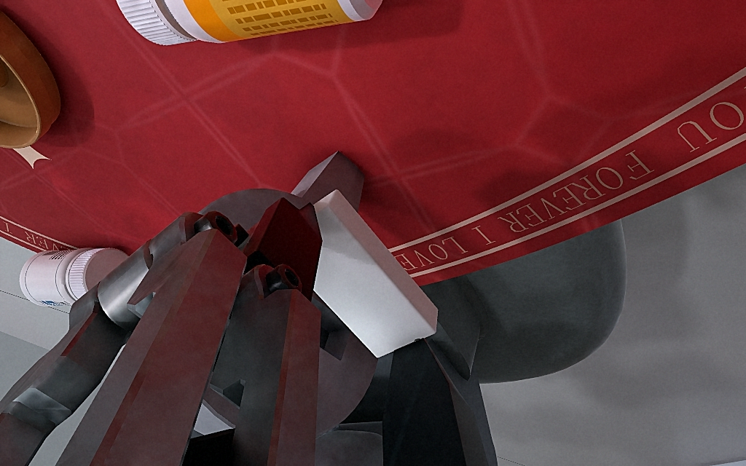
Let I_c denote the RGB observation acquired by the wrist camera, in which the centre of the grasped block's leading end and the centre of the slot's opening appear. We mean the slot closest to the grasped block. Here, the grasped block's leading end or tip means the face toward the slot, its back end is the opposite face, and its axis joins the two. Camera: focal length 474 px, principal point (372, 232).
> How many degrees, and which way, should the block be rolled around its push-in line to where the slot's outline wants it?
10.6° counterclockwise.
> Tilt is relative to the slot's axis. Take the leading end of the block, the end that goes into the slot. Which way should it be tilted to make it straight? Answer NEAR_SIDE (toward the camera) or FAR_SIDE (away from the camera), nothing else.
FAR_SIDE
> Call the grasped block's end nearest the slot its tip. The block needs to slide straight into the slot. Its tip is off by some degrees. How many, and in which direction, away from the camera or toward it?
13.3 degrees, toward the camera.
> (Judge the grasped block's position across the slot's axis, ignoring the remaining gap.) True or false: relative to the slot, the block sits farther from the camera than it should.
False
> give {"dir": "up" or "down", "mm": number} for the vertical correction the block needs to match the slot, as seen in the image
{"dir": "up", "mm": 1}
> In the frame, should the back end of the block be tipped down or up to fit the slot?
down
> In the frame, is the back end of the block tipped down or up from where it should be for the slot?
up
